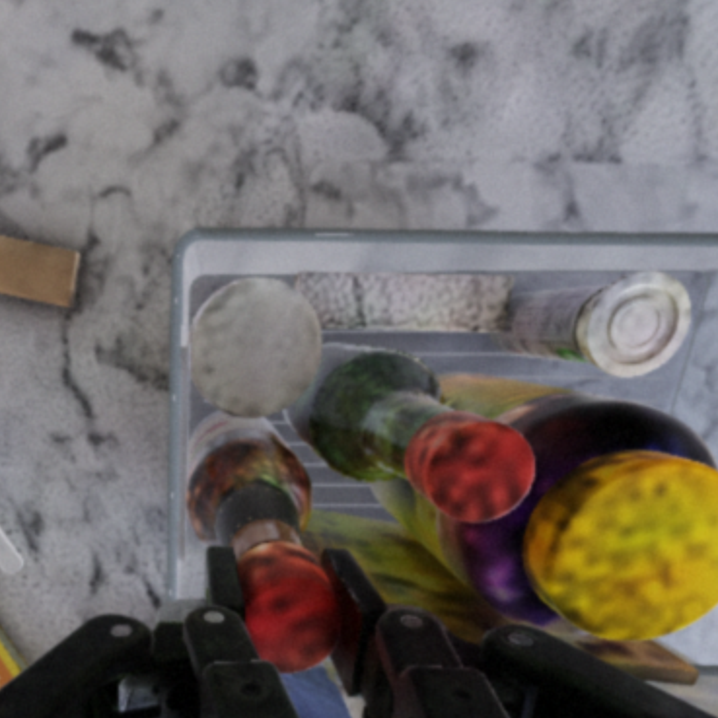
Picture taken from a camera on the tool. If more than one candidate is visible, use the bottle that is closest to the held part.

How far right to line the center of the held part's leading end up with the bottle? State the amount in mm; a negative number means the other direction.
0.3
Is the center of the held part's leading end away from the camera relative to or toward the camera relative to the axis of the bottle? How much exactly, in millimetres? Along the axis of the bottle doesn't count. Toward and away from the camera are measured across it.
0.1 mm away
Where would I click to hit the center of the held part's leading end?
(275, 586)
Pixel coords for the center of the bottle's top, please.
(273, 576)
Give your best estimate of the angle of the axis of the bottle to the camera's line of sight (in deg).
23
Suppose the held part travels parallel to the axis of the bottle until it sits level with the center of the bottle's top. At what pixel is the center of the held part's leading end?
(272, 577)
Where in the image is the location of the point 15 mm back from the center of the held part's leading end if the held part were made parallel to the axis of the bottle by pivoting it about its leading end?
(283, 611)
